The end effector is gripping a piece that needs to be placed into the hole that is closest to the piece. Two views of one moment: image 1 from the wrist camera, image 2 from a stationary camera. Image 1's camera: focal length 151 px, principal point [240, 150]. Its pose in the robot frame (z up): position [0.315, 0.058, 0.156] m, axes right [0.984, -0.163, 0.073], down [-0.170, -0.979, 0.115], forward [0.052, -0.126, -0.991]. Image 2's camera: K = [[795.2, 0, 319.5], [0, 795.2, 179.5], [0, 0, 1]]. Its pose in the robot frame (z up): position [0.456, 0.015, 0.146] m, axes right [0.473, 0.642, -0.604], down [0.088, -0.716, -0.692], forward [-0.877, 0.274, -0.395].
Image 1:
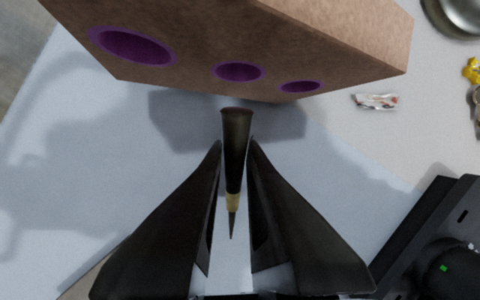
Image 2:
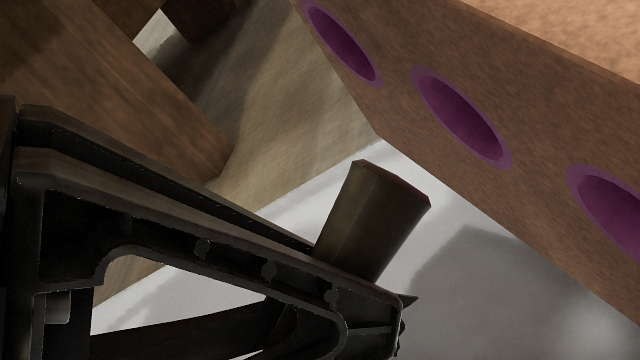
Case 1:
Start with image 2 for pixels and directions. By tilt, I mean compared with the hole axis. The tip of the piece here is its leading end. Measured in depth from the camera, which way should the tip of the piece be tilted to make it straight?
Away from the camera

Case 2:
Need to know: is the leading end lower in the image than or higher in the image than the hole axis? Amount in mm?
0.5 mm higher

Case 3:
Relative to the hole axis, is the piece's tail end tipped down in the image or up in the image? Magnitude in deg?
16° down

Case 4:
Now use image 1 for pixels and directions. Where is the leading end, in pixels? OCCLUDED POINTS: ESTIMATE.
[237, 107]

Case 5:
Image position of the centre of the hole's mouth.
[238, 73]

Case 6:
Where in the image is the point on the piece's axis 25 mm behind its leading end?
[235, 150]

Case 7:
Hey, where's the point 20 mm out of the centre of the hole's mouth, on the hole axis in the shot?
[237, 112]

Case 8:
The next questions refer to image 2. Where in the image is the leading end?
[396, 174]

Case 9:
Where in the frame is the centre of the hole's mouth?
[459, 118]

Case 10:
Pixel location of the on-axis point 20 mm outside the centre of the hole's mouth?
[390, 184]

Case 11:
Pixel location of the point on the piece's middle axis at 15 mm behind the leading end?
[359, 238]

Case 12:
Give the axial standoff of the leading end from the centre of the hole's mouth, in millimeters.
17.6

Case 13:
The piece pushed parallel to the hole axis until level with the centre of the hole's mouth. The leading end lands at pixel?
[458, 116]

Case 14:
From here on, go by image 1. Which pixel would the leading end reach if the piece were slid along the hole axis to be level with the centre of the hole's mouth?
[238, 73]
